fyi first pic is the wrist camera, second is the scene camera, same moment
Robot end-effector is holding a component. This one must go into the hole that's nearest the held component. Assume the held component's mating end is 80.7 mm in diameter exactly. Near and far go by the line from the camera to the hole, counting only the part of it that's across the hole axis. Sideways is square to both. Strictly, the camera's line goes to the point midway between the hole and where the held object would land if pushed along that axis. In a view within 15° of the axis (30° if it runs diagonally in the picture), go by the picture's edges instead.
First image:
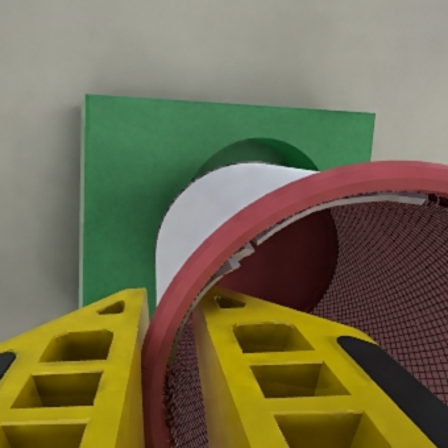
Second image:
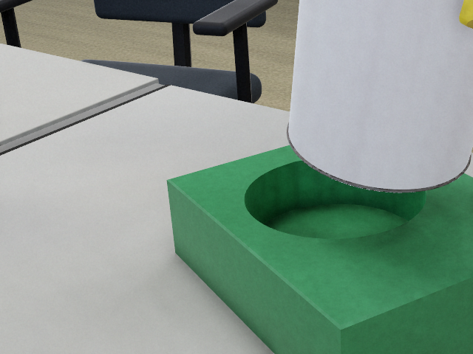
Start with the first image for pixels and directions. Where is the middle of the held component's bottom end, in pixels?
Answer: (246, 253)
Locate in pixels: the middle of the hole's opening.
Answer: (258, 220)
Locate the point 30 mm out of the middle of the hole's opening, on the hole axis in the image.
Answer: (290, 232)
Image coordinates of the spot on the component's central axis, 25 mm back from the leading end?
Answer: (263, 273)
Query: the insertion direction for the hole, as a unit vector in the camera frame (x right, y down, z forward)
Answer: [-0.21, -0.13, 0.97]
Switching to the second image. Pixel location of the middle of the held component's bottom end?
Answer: (377, 143)
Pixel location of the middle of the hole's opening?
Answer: (334, 193)
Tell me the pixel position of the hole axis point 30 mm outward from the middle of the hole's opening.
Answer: (332, 134)
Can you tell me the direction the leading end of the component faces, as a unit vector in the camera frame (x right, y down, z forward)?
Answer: [-0.07, 0.83, 0.55]
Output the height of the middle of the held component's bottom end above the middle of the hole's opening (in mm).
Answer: 30.5
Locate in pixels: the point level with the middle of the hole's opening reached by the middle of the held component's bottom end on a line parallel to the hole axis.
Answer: (377, 205)
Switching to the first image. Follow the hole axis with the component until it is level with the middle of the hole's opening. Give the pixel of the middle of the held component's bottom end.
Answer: (219, 238)
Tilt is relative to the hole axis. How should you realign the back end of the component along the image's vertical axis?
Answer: Tilt it up
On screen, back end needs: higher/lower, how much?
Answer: Higher, 7°
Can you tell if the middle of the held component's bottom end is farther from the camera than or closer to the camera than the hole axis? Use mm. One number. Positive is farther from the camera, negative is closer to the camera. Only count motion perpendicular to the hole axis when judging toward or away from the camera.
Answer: -16.1
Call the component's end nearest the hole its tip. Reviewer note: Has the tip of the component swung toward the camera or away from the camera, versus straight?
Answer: The tip has swung 9° away from the camera.
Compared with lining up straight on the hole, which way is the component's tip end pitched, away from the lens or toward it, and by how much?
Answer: Away from the lens, 9°
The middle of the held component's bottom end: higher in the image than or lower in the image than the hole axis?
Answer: lower
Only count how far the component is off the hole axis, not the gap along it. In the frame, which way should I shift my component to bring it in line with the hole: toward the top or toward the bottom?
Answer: top
